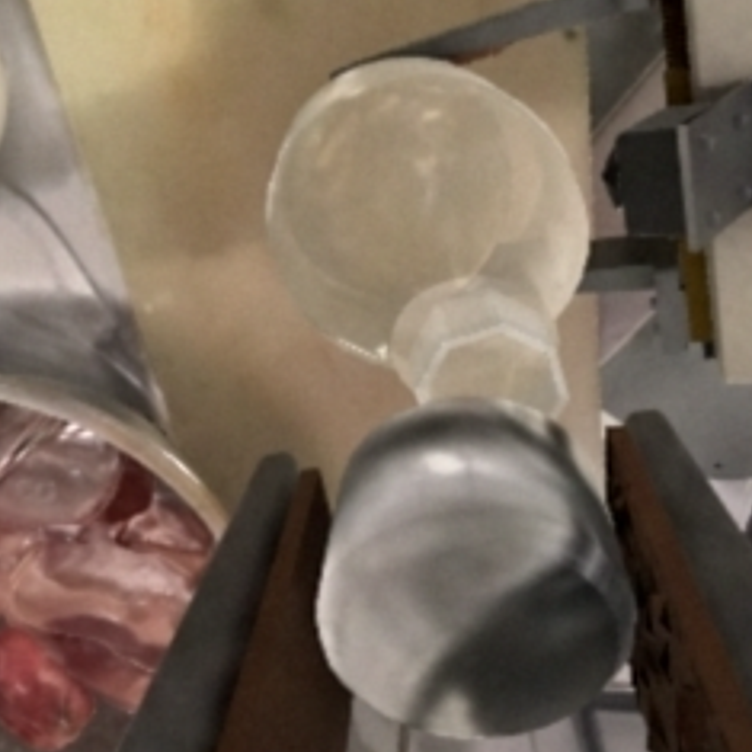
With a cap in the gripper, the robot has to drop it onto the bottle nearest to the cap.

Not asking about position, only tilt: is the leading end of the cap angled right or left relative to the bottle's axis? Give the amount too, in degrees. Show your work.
Leading end at [468, 507]
20 mm back along its center line: [475, 650]
If it were straight, that would be at [494, 637]
The difference has a component of 21.8 px left
At about 10.96 px/mm, that's 21.8 / 10.96 = 2.0 mm
Its tail end leans asin(2.0 / 20) = 6° that way, so its leading end points right
Final answer: right, 6°
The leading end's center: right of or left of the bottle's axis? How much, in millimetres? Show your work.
Leading end at [468, 507], bottle at [493, 396]
Gap along the axis ≈ 34.9 mm
Pushed straight on, it lands at [441, 374]
Its miss has a component of 44.3 px left
Scale that way ≈ 6.36 px/mm
Offset = 44.3 / 6.36 = 7.0 mm
Final answer: left, 7.0 mm
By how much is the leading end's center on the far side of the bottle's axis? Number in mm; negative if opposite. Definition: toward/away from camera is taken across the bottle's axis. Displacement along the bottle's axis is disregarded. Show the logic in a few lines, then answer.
Leading end at [468, 507], bottle at [493, 396]
Gap along the axis ≈ 34.9 mm
Pushed straight on, it lands at [441, 374]
Its miss has a component of 33.9 px toward the camera
Scale that way ≈ 5.62 px/mm
Offset = 33.9 / 5.62 = 6.0 mm
Final answer: -6.0
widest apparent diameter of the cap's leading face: 263 px
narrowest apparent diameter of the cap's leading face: 204 px
